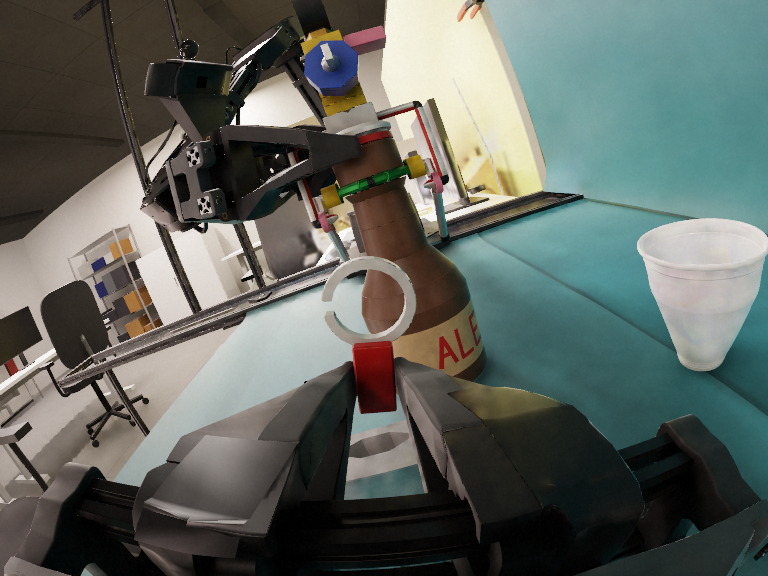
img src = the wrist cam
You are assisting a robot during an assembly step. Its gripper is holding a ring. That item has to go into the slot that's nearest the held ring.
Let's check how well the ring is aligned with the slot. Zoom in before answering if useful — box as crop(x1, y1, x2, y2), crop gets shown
crop(260, 230, 560, 530)
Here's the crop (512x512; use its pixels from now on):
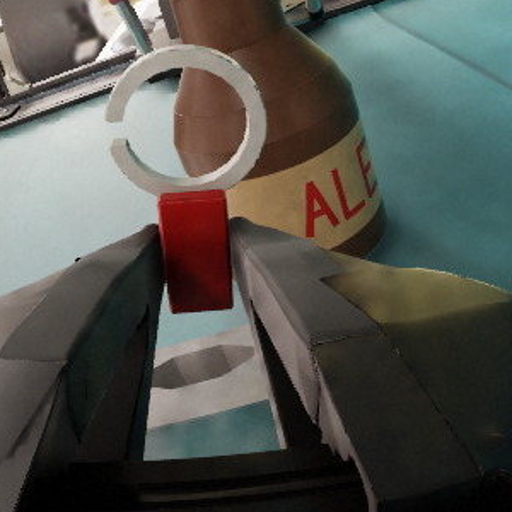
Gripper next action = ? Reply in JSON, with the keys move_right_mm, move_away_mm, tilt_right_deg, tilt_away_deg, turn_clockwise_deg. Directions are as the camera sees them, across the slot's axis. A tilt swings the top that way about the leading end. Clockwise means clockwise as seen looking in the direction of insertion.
{"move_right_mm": -7.6, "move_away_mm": 2.2, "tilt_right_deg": -14, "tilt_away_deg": 6, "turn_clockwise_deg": 0}
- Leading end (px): (201, 300)
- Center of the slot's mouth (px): (196, 366)
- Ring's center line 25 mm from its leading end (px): (192, 202)
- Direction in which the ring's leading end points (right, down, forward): [0.07, 0.95, 0.31]
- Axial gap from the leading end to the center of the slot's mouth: 18.6 mm
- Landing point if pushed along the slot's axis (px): (227, 358)
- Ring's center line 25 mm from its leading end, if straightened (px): (161, 206)
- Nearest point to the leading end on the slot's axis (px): (168, 308)
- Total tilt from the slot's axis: 15°
